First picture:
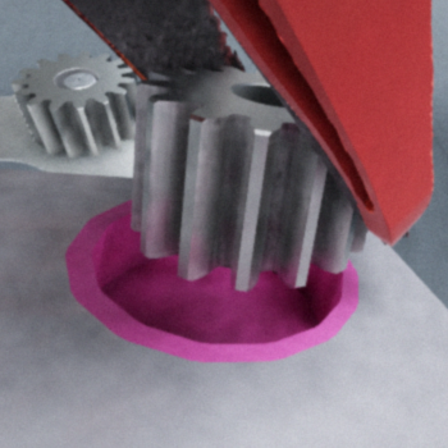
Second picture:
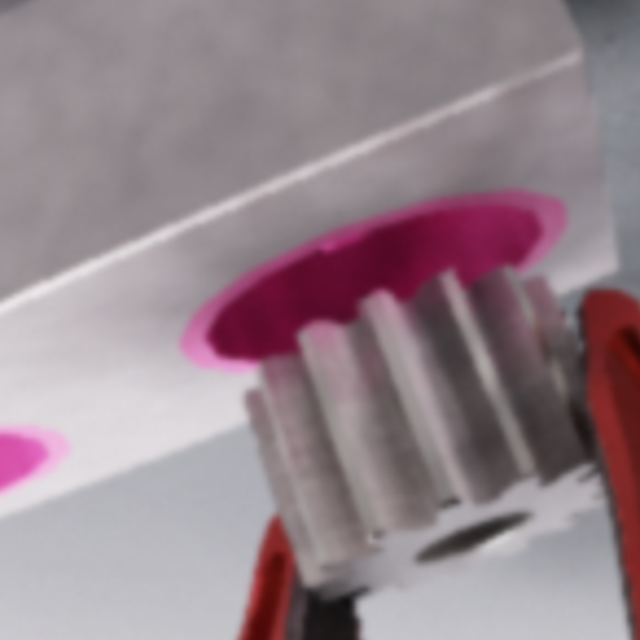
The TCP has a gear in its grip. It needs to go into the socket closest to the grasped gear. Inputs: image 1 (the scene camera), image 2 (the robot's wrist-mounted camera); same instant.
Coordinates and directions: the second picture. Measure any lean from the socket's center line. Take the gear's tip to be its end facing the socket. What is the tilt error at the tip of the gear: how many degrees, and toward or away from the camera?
8° away from the camera
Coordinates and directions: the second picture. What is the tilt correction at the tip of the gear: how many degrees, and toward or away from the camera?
8° toward the camera
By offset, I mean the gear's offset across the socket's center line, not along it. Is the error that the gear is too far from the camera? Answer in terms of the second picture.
Yes
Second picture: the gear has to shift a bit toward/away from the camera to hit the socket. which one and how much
toward, 3 mm
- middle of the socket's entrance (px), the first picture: [232, 256]
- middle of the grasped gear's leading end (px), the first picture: [258, 221]
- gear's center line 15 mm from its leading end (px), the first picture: [269, 150]
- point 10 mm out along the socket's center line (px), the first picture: [246, 211]
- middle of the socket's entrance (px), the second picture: [377, 291]
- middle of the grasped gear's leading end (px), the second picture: [402, 354]
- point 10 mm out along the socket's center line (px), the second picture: [404, 363]
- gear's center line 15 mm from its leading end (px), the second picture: [443, 459]
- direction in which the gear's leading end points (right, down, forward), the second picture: [-0.36, -0.81, 0.46]
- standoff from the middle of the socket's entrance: 8 mm
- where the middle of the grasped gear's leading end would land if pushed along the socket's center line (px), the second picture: [381, 296]
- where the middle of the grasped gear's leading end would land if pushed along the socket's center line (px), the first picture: [247, 256]
